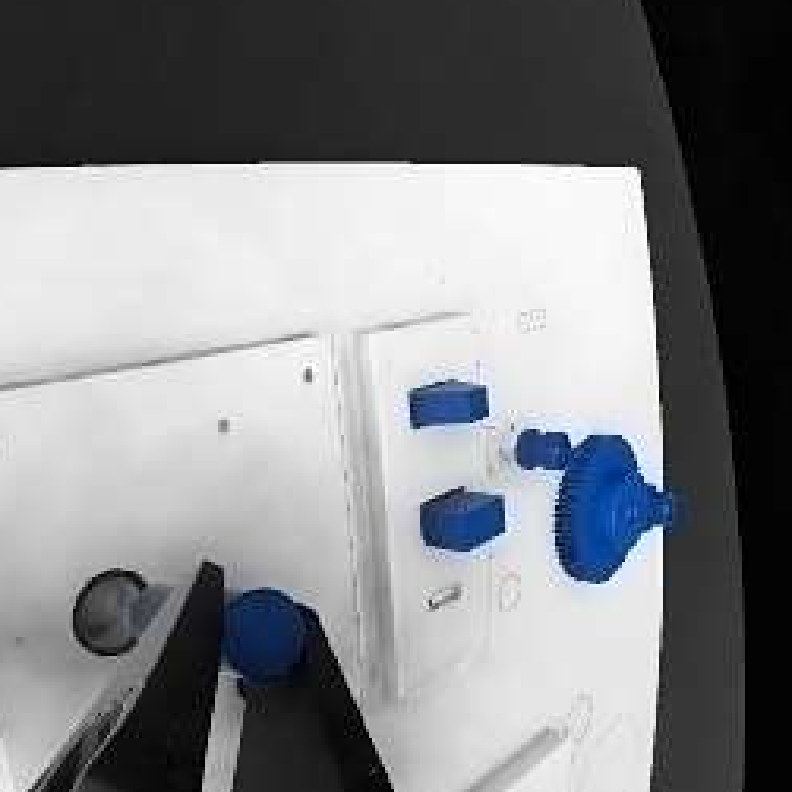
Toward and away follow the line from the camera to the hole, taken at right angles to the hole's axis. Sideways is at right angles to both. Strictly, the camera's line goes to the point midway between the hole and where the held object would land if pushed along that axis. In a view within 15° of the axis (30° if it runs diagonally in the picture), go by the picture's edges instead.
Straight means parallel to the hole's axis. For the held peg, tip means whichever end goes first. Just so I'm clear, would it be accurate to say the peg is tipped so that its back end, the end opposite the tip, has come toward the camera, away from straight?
Yes
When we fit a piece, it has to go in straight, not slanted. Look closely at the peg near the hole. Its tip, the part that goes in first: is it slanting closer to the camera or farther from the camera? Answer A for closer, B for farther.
B
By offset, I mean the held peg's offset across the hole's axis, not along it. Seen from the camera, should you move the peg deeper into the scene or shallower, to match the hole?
Shallower
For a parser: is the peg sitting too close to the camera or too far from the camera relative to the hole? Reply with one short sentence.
It is too far from the camera.
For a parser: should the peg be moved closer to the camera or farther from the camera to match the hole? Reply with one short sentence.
It should be moved closer to the camera.
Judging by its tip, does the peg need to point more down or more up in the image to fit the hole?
up
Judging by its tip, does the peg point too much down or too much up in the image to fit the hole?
down
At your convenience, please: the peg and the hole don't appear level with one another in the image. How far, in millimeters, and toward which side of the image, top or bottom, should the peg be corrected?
Toward the bottom, 4.3 mm
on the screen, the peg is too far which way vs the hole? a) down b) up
b
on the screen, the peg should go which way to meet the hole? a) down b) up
a
